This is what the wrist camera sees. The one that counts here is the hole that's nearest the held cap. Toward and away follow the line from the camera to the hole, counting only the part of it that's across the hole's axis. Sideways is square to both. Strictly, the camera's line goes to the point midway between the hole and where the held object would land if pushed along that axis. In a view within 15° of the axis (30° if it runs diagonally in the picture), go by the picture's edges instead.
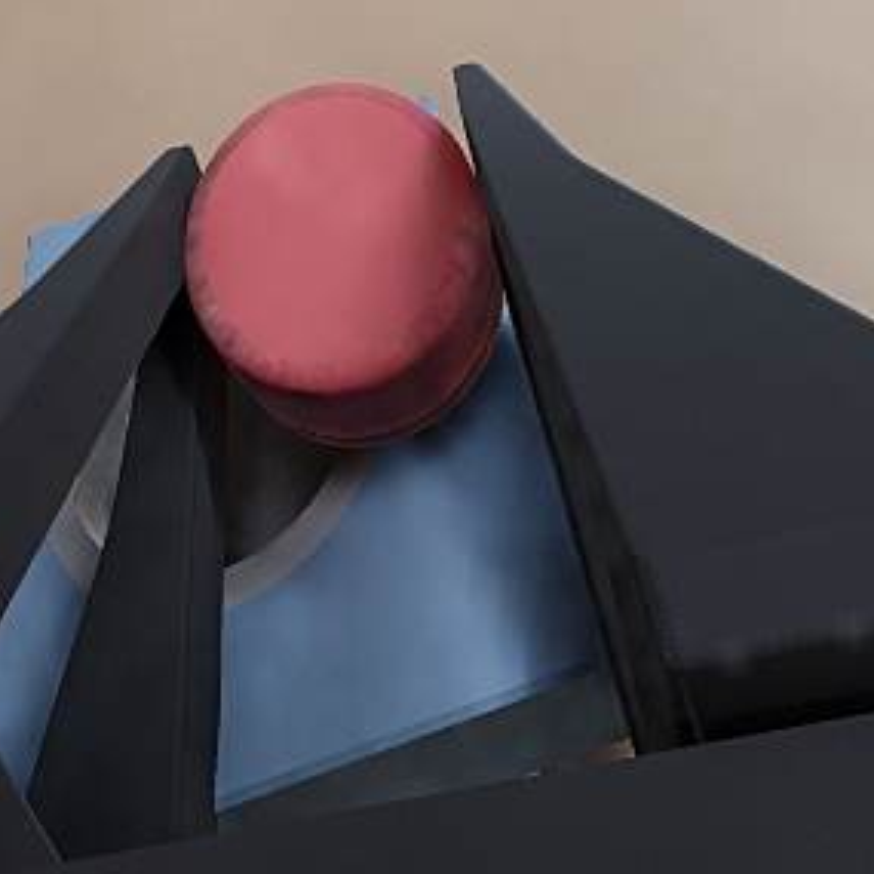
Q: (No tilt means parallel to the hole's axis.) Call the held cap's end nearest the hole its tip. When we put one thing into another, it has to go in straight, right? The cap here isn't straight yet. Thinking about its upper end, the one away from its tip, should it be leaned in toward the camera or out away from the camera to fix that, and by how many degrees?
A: Out away from the camera, 15 degrees.
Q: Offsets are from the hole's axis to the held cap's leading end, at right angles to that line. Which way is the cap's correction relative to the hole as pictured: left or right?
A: Left
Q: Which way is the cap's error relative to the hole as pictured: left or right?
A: Right
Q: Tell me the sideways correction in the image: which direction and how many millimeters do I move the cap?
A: Left, 20.2 mm
